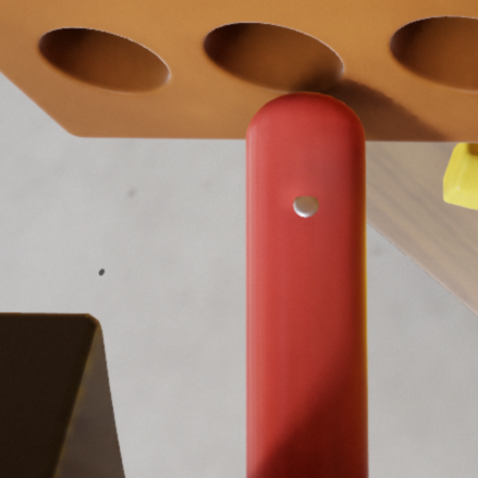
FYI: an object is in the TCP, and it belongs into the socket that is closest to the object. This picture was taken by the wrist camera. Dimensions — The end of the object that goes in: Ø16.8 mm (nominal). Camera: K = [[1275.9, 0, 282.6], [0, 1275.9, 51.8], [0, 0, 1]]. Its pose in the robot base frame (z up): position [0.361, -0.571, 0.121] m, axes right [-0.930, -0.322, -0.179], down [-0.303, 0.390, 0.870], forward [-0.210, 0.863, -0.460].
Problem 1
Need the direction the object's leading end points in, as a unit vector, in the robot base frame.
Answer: [0.16, 0.07, -0.98]
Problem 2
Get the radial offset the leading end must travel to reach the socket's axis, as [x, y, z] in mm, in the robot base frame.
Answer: [6.5, -2.9, 0.0]
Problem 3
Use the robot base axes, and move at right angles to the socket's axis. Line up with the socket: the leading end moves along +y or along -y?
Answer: -y
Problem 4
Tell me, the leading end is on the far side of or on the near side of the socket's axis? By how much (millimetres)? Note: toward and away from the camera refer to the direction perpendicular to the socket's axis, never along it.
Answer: 4.4 mm to the far side
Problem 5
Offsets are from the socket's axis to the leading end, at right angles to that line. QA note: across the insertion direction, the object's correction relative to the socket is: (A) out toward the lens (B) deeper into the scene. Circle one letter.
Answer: A
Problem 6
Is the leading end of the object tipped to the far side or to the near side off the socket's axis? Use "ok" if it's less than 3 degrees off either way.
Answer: ok
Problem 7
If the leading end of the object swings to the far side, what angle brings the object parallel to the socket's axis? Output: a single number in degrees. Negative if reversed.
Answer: -1
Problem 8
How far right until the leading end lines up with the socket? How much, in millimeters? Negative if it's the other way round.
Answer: -5.6
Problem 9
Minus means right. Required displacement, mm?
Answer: 5.6 mm
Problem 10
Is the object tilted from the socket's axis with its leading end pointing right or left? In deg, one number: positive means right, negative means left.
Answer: -10
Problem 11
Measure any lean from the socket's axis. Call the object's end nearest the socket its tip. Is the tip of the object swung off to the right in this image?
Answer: No.
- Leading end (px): (305, 101)
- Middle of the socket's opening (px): (273, 59)
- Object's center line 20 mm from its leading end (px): (305, 235)
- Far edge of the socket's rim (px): (268, 90)
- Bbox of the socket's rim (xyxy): [204, 23, 343, 92]
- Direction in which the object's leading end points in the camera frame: [0.00, -0.88, 0.48]
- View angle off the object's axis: 64 degrees
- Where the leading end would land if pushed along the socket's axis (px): (309, 81)
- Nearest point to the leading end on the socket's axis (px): (268, 80)
